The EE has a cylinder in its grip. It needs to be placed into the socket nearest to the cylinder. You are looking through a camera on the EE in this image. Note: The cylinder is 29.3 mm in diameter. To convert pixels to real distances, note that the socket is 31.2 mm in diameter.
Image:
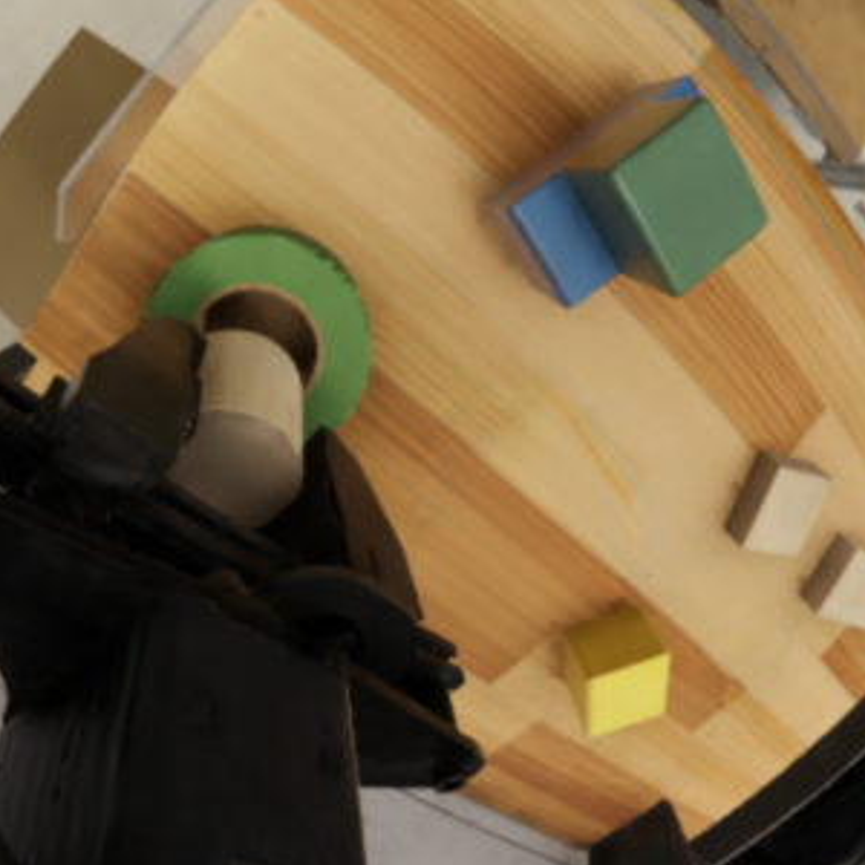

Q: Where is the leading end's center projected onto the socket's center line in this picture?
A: (245, 374)
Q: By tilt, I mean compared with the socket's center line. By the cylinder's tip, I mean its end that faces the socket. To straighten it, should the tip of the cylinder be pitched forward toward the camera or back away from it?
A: The tip should be pitched back away from the camera.
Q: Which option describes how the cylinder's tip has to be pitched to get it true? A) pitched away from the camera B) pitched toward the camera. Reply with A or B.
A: A
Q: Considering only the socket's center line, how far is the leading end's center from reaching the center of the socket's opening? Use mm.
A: 18 mm
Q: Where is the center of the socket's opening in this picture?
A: (253, 352)
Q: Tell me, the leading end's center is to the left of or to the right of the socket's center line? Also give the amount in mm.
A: 1 mm left
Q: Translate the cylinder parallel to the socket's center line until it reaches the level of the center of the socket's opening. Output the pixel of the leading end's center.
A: (243, 365)
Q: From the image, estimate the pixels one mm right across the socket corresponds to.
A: 4.1
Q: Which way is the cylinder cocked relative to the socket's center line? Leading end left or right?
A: left
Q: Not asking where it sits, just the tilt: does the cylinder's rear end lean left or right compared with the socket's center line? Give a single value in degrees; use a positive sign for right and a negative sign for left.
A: 7
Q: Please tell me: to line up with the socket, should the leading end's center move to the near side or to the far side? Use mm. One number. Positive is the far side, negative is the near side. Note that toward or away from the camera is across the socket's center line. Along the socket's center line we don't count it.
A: -4
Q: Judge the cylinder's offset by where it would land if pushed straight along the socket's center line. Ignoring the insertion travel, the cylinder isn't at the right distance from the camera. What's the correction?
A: Bring it closer to the camera.
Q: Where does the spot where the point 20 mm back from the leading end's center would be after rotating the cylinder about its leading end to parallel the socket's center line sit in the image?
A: (221, 422)
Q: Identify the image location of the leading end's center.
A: (234, 388)
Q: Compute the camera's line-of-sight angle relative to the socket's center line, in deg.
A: 17
